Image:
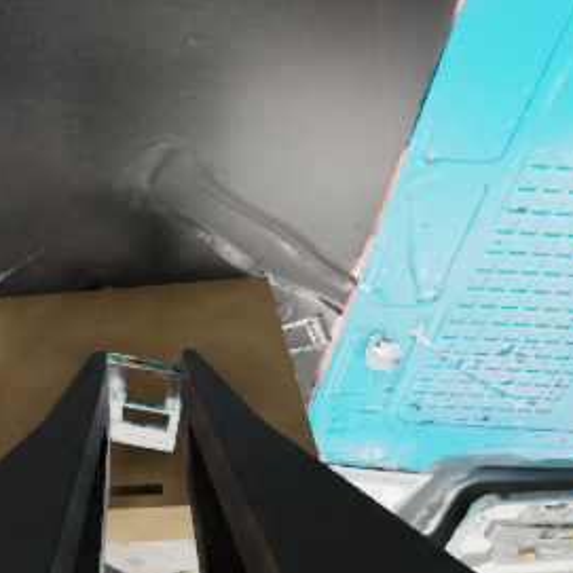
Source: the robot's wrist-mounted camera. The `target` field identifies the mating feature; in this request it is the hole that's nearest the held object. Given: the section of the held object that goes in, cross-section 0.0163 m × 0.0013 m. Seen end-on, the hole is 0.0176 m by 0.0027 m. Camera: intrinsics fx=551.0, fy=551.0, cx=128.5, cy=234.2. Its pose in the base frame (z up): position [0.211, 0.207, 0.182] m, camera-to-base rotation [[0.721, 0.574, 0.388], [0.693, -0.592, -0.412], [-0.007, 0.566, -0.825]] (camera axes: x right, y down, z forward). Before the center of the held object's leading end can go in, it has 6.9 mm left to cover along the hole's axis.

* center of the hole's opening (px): (126, 490)
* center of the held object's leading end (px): (141, 444)
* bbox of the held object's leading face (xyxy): [110, 435, 173, 452]
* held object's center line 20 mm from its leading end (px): (145, 405)
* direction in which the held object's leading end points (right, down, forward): [-0.02, 0.70, 0.71]
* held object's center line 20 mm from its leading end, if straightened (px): (131, 391)
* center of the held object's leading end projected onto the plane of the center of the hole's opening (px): (144, 460)
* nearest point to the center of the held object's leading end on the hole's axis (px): (123, 474)
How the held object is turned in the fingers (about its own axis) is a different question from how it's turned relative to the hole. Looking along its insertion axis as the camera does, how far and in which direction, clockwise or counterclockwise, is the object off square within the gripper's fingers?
It's 12° clockwise off square in the fingers.
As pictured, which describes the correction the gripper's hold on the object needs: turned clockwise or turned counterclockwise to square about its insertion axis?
It needs to be turned counterclockwise.
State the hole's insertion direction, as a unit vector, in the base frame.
[0.78, -0.63, 0.00]
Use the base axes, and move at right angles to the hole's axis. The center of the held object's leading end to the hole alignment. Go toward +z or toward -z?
+z
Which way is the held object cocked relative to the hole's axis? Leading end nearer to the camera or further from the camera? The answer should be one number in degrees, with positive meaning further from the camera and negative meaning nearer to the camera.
+12
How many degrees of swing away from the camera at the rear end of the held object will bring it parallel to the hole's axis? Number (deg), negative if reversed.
+12
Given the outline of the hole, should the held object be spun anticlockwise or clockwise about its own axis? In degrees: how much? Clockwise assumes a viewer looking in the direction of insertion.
10 degrees anticlockwise
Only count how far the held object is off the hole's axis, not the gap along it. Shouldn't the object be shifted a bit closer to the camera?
Yes
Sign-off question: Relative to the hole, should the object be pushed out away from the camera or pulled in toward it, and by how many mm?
In toward the camera, 6.9 mm
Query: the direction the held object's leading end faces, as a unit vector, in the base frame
[0.66, -0.73, -0.19]
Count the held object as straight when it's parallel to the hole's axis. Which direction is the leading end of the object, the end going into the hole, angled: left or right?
left
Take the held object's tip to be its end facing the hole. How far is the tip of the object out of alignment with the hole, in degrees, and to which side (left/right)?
6 degrees, left
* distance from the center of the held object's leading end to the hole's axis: 9.1 mm
